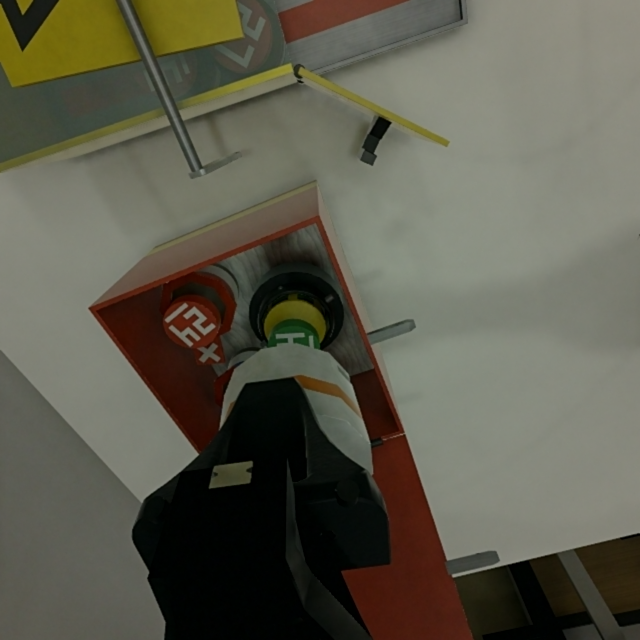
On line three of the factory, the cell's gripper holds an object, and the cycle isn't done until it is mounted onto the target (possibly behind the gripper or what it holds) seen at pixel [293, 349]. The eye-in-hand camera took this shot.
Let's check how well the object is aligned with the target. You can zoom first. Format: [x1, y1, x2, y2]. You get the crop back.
[140, 270, 360, 490]
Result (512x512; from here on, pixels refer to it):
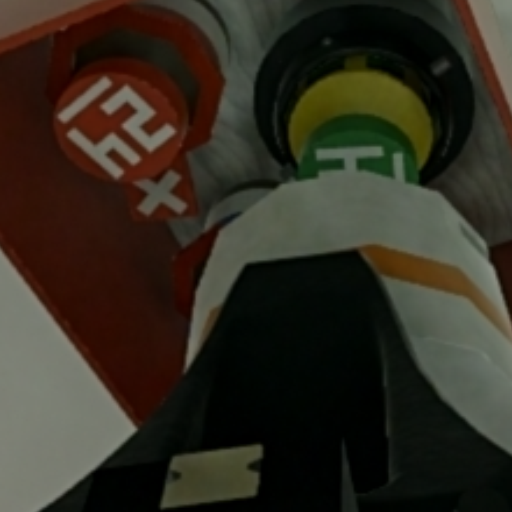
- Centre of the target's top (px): [357, 184]
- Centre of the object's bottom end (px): [347, 296]
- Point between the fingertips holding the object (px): [351, 423]
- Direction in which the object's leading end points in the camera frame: [-0.12, -0.46, 0.88]
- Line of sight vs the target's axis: 33°
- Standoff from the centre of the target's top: 51.8 mm
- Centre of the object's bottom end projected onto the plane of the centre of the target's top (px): [356, 171]
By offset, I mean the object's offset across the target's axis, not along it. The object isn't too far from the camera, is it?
No, it isn't.
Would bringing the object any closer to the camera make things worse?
Yes
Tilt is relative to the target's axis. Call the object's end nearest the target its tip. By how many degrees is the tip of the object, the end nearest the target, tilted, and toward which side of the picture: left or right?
6° to the left
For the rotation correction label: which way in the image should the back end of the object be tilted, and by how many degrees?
Left, 6°
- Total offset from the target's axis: 4.1 mm
